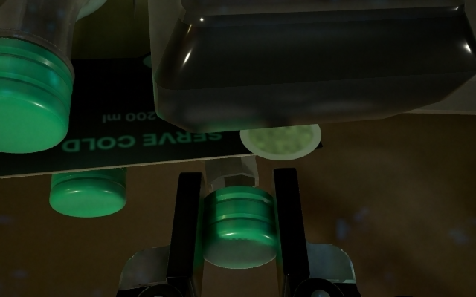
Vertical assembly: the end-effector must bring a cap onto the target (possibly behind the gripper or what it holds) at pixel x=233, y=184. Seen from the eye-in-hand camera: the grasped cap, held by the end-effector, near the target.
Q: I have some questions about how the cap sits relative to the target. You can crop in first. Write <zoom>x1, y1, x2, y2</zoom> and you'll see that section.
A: <zoom>170, 97, 370, 297</zoom>
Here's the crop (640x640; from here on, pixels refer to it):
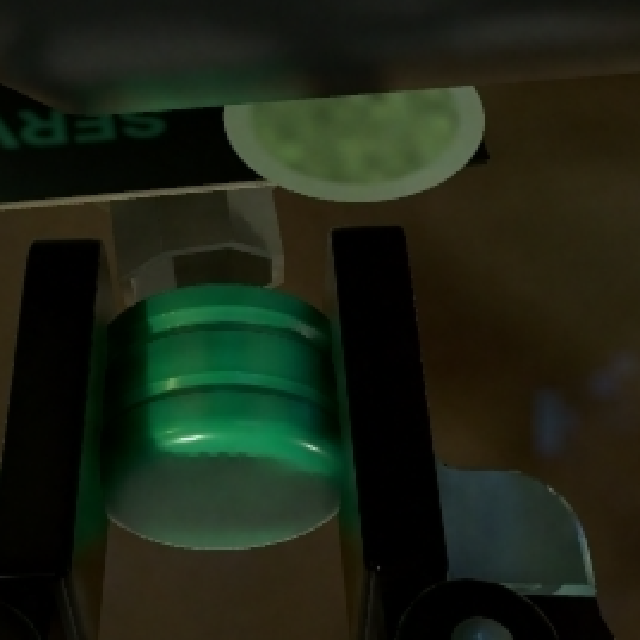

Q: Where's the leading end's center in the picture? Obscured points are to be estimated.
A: [219, 352]

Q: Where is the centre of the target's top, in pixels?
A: [203, 280]

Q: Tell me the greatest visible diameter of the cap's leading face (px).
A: 245

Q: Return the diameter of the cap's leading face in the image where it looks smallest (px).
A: 132

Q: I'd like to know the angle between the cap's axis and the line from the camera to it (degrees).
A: 58

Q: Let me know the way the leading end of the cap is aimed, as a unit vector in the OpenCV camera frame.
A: [-0.02, -0.75, 0.66]

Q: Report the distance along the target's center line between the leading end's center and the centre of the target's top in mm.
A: 12.3 mm

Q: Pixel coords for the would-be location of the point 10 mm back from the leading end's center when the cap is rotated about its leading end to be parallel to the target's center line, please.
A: [233, 445]

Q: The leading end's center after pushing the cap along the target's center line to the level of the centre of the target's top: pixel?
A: [203, 246]

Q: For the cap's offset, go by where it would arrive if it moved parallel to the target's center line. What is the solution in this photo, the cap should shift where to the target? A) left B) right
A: A

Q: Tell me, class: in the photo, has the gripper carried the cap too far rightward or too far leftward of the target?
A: It has carried it too far rightward.

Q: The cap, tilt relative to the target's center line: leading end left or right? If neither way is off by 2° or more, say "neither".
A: right

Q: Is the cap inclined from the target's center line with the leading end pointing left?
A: no

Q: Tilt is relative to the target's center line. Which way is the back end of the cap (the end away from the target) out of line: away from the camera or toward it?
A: Toward it

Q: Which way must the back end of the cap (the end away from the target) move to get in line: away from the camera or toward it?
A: Away from the camera

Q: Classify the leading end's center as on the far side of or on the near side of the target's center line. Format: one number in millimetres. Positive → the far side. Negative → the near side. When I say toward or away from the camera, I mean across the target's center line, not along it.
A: -9.4

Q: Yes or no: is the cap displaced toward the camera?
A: Yes
